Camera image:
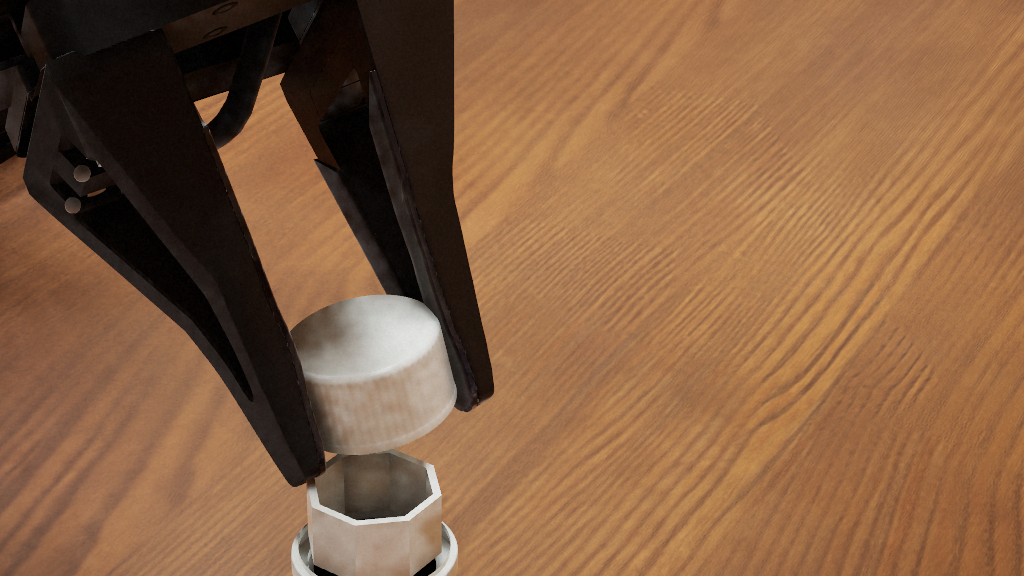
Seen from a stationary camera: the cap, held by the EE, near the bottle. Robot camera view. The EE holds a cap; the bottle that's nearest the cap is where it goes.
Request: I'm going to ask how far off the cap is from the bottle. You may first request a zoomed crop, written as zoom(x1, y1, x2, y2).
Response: zoom(270, 280, 540, 550)
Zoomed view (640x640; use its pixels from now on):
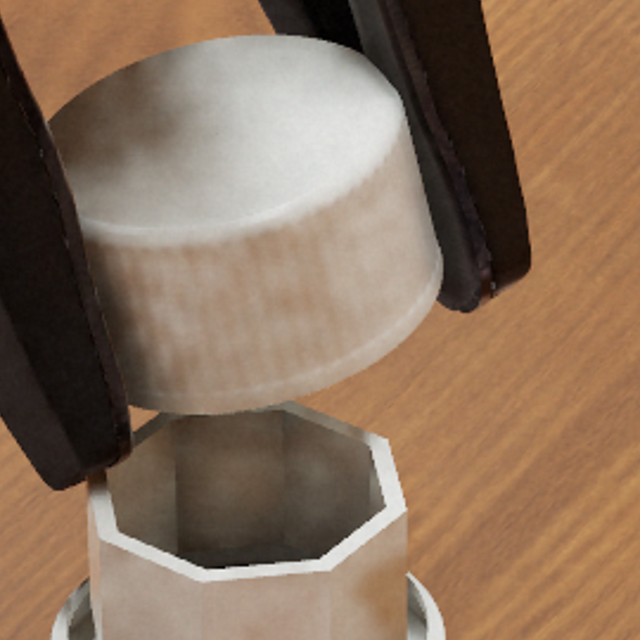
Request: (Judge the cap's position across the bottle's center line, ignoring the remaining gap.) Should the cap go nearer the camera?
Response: Yes
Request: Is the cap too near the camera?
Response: No
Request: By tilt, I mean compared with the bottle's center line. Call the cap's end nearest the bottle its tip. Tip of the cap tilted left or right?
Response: Right
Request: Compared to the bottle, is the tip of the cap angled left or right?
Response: Right.
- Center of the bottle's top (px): (245, 488)
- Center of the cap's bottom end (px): (251, 302)
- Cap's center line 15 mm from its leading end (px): (211, 136)
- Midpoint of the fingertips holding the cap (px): (284, 334)
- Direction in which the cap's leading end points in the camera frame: [0.17, 0.85, 0.50]
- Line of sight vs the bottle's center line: 56 degrees
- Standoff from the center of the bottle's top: 6.2 mm
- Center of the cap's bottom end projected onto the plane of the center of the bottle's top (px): (252, 370)
